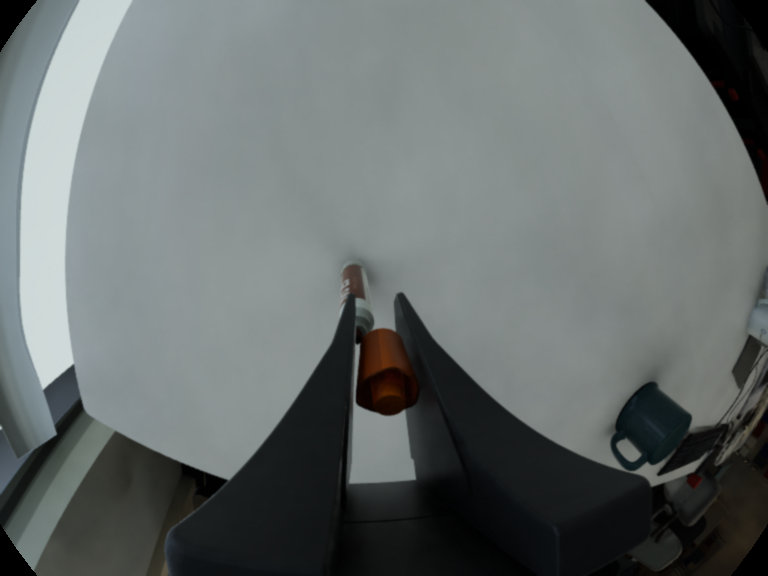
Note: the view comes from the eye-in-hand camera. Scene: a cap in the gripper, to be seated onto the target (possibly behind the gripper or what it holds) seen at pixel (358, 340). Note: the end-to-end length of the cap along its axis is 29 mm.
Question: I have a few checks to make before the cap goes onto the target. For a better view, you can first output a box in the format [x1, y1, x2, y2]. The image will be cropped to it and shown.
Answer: [290, 230, 480, 420]
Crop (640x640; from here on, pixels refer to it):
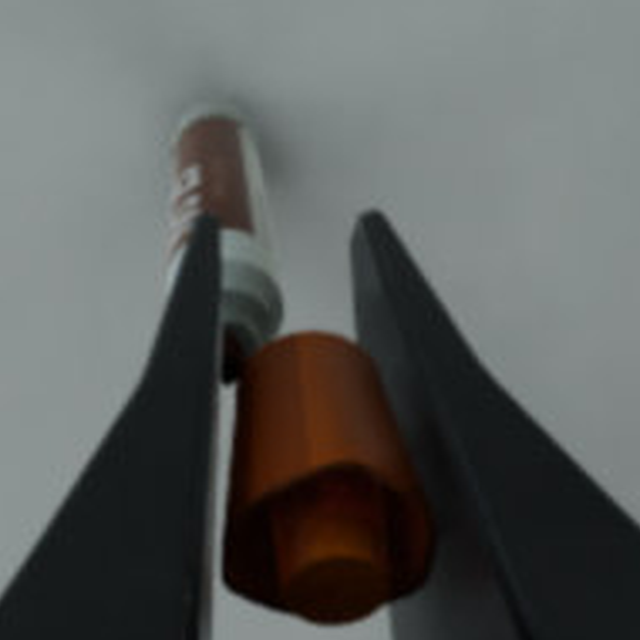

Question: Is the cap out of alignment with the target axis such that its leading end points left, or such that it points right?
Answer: Right

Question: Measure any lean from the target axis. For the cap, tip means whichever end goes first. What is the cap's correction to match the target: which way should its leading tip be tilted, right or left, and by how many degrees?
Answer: Left, 2.1 degrees

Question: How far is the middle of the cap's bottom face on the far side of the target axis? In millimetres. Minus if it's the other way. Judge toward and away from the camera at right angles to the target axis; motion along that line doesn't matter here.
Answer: -10

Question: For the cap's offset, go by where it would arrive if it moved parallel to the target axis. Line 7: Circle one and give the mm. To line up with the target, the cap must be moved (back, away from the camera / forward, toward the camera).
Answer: Back, away from the camera, 10 mm

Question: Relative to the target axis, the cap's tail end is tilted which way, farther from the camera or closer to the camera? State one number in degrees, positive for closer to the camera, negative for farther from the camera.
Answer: -7.6
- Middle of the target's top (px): [230, 372]
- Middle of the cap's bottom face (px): [308, 389]
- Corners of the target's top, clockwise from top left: [210, 370], [231, 354], [249, 373], [228, 389]
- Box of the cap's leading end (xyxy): [236, 329, 381, 445]
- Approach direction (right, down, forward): [-0.11, -0.31, 0.94]
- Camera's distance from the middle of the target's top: 13.6 cm
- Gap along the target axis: 24 mm
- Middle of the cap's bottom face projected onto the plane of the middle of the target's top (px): [289, 296]
